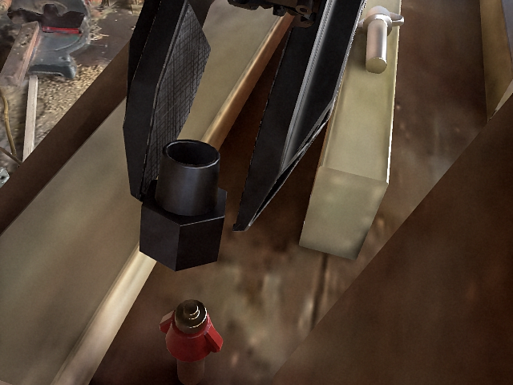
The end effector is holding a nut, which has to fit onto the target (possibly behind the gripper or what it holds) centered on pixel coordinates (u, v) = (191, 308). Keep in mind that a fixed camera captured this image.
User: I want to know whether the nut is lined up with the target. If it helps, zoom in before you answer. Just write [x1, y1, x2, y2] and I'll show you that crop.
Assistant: [30, 140, 240, 350]
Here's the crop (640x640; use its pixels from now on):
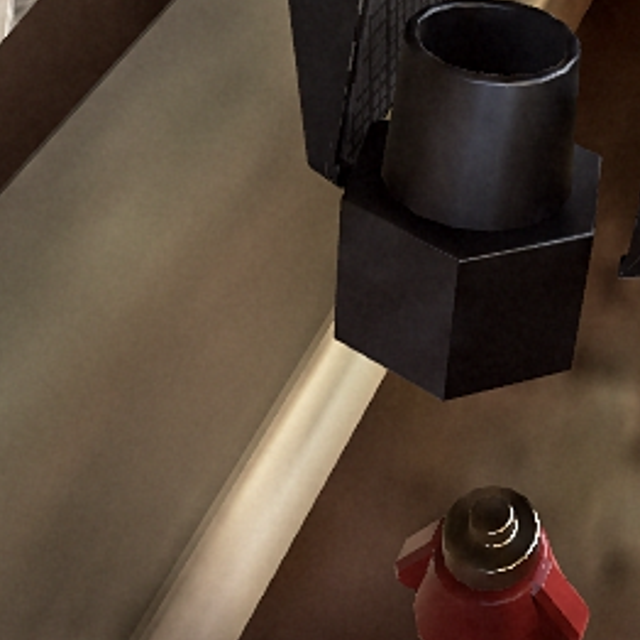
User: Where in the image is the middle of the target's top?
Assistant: [491, 512]
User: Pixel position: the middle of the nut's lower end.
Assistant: [462, 313]
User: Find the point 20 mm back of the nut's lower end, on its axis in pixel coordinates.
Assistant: [482, 136]
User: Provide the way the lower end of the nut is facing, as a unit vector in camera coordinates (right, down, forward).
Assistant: [-0.18, 0.83, 0.53]
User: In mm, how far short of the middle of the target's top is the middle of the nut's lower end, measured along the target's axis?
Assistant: 31.8 mm
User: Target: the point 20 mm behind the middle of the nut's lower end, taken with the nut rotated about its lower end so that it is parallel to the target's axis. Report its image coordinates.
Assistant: [459, 167]
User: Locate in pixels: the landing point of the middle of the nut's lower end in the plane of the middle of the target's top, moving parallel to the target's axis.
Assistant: [465, 490]
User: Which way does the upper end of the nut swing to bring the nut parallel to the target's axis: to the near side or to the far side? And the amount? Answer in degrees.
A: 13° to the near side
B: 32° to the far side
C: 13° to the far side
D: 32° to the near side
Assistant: A
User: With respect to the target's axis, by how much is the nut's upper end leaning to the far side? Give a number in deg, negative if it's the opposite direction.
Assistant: 13
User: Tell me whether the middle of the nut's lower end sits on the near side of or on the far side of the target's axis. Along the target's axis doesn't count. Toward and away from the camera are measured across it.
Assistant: Far side
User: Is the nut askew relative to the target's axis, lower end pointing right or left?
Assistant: Left
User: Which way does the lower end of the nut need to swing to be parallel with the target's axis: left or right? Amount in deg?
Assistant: 6° right
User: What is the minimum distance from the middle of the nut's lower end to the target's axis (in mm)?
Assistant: 4.0
